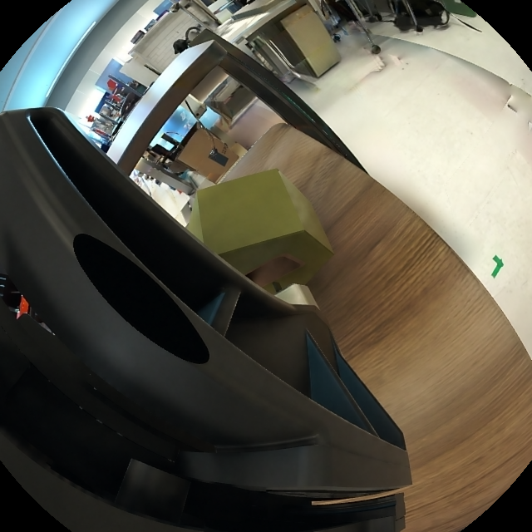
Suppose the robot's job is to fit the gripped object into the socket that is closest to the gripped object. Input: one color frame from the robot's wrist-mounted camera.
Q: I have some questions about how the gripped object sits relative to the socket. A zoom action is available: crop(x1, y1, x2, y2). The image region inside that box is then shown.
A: crop(200, 200, 330, 330)
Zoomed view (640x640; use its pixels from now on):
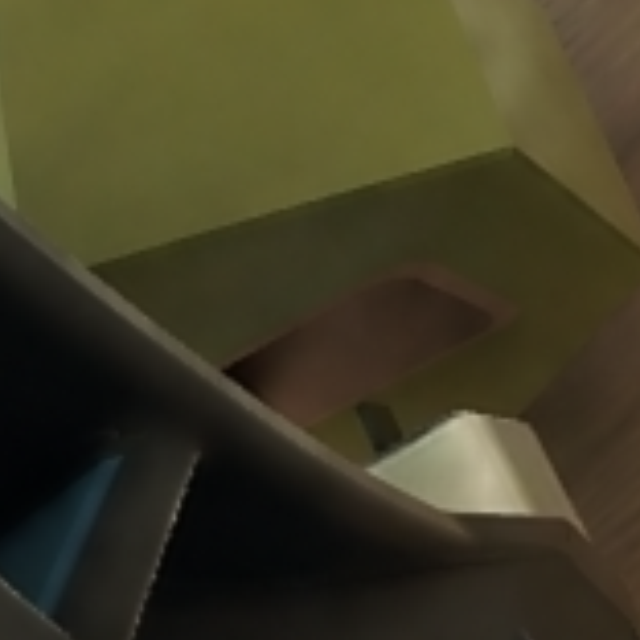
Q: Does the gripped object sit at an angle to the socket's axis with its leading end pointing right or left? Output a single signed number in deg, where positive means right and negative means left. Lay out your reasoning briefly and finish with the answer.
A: Leading end at [329, 434]
10 mm back along its center line: [366, 511]
If it were straight, that would be at [353, 516]
The difference has a component of 13.4 px right
At about 9.04 px/mm, that's 13.4 / 9.04 = 1.5 mm
Its rear end leans asin(1.5 / 10) = 9° that way, so its leading end points left
Answer: -9
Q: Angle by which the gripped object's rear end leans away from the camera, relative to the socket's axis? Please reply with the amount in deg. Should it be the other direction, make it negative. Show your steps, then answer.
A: If it were straight, the gripped object would be seen about 72° from end-on
It's seen about 71° from end-on
Its rear end leans 72 - 71 = 1° toward the camera, so its leading end points away from the camera
Answer: -1
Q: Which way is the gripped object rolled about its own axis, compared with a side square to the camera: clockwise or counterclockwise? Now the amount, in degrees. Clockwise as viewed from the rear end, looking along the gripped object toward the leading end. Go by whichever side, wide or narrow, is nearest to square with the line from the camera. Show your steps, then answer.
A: Across its leading end, its midline runs from [285, 465] to [376, 401]
Square to the camera, that would run from [273, 460] to [385, 408]
So it's rolled about 28° counterclockwise
Answer: Counterclockwise, 28°
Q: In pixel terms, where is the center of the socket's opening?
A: [315, 373]
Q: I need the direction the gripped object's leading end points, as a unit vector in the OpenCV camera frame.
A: [-0.40, -0.82, 0.41]
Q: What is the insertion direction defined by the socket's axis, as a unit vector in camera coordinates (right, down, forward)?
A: [-0.26, -0.88, 0.40]
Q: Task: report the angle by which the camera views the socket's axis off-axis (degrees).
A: 69°
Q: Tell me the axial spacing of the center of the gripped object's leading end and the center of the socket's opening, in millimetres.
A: 7.7 mm
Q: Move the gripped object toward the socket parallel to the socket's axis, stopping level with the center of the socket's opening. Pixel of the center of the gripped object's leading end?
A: [311, 373]
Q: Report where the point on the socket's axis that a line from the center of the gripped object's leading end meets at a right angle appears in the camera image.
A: [333, 433]
